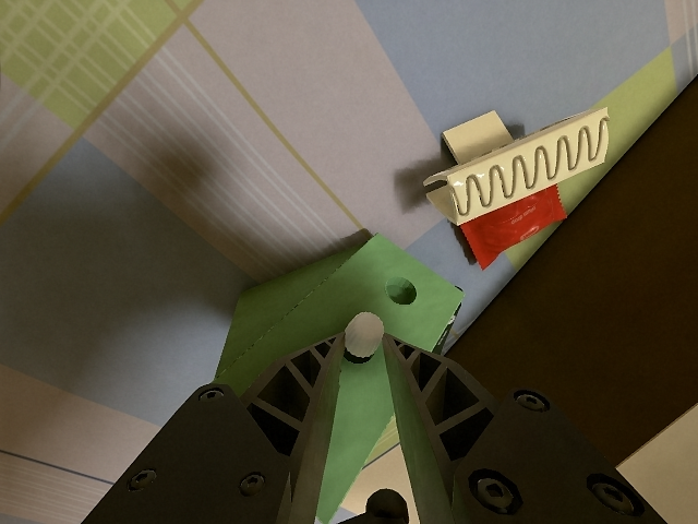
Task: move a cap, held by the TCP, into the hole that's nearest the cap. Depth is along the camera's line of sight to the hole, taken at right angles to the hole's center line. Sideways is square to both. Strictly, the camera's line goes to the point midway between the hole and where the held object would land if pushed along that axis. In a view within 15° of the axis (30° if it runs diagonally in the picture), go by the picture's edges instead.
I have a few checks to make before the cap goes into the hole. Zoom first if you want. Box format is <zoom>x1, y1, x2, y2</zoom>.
<zoom>310, 300, 420, 410</zoom>
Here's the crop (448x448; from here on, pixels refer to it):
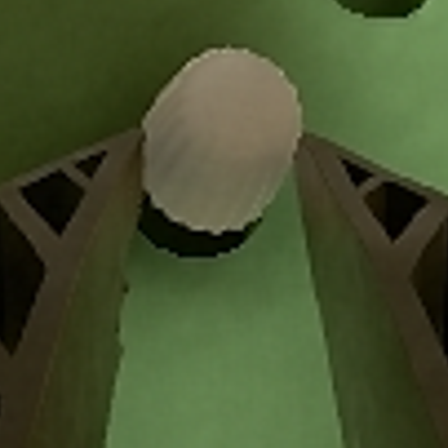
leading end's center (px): [207, 159]
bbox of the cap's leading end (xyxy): [134, 90, 279, 233]
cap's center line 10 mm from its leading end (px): [232, 117]
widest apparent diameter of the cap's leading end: 151 px
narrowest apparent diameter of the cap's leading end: 134 px
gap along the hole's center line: 9.5 mm
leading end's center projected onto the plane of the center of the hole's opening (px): [187, 192]
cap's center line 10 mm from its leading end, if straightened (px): [231, 119]

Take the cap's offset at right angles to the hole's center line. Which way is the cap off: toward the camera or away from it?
Toward the camera, 1.7 mm.
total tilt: 0.9 deg
